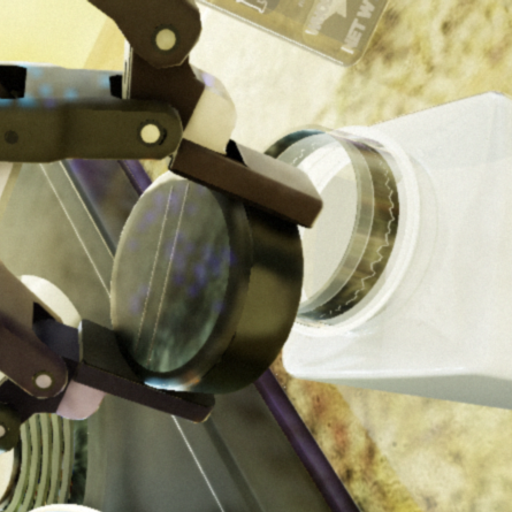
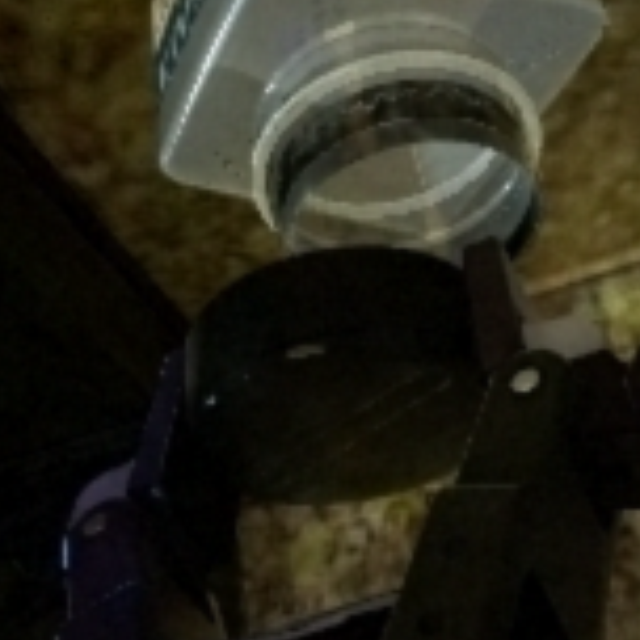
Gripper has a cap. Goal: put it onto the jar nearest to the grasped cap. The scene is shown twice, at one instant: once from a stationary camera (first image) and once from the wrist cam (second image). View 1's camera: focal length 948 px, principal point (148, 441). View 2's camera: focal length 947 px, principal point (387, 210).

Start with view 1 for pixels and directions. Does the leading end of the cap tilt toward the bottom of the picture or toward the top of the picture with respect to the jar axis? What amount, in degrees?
Up, 1°
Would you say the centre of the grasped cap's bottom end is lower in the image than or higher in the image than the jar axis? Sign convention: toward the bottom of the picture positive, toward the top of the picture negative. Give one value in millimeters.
20.0
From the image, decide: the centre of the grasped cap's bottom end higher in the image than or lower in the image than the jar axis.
Lower
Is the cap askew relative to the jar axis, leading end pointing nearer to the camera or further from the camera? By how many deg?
Nearer, 1°
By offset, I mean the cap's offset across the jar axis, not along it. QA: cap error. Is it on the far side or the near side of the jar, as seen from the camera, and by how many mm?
Far side, 2.2 mm
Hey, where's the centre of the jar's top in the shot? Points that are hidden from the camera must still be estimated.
(288, 220)
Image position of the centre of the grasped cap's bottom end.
(229, 287)
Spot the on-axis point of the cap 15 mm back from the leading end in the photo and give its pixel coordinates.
(182, 279)
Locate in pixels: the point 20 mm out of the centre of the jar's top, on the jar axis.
(229, 203)
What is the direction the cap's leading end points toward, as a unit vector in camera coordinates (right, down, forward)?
[0.82, 0.05, 0.57]
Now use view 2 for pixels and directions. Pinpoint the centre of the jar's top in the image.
(415, 233)
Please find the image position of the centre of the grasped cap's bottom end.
(341, 339)
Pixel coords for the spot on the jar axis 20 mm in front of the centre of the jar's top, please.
(439, 325)
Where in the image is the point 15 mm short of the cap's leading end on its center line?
(352, 413)
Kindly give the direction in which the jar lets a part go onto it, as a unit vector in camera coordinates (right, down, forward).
[-0.18, -0.74, 0.64]
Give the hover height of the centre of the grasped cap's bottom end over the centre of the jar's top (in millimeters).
11.7 mm
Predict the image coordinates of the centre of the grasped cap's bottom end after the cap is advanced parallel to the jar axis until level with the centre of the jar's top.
(332, 287)
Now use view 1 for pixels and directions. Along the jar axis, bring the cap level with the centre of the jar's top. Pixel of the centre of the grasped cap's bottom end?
(262, 295)
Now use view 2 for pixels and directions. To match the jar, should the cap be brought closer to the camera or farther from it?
Closer
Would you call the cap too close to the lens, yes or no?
No
